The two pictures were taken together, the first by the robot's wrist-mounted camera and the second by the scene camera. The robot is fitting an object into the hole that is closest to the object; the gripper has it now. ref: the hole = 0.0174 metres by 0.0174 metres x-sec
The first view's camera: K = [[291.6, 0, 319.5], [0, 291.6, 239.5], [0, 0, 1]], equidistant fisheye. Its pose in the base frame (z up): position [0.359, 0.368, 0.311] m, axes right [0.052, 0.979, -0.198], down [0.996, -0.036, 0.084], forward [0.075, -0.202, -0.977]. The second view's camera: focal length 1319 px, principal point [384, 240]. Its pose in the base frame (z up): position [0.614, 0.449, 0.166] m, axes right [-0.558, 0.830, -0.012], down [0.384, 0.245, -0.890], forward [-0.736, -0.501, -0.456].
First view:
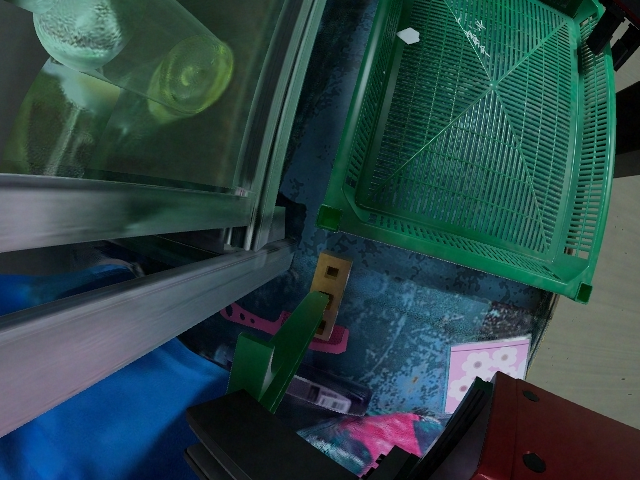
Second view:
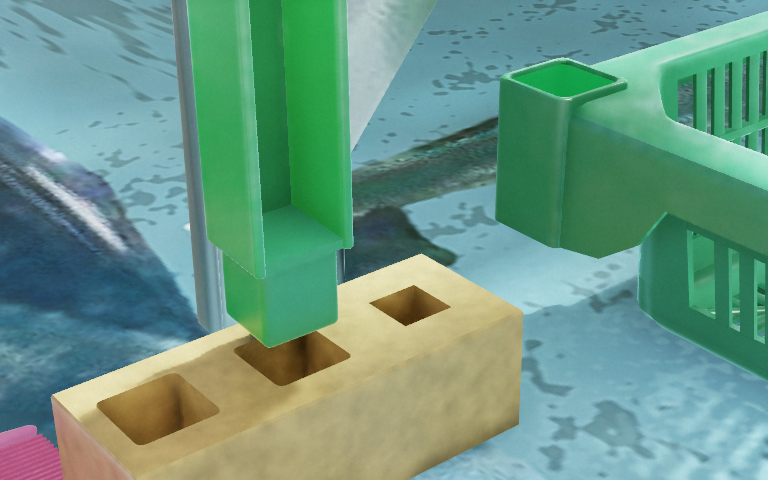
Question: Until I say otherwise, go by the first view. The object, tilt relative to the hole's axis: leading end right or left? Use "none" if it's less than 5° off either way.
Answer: none

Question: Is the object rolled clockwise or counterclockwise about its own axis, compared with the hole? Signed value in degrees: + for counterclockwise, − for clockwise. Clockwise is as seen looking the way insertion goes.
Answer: -3

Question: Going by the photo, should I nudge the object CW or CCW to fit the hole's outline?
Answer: Nudge it 3° CCW.

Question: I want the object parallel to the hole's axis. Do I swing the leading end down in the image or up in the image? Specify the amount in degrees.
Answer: 1° down

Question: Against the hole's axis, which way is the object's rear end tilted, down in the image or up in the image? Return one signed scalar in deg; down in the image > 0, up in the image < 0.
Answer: 1

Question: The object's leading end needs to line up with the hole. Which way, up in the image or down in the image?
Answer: down

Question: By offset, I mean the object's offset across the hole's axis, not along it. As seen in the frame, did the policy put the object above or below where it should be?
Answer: Above
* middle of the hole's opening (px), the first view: [323, 300]
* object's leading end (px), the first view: [319, 299]
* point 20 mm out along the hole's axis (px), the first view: [319, 306]
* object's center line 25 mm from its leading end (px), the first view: [314, 307]
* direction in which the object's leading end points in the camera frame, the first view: [0.18, -0.10, 0.98]
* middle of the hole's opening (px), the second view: [291, 353]
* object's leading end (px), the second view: [282, 319]
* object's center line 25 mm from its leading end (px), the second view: [275, 206]
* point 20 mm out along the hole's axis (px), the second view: [287, 263]
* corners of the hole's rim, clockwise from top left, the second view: [230, 349], [302, 321], [354, 356], [279, 387]
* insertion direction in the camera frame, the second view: [0.01, 0.89, 0.46]
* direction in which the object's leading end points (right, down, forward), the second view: [0.01, 0.88, 0.48]
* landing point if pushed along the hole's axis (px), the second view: [283, 343]
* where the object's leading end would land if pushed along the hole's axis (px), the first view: [320, 298]

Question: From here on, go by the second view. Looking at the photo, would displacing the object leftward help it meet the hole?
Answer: No

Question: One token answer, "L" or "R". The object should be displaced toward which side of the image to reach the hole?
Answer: R
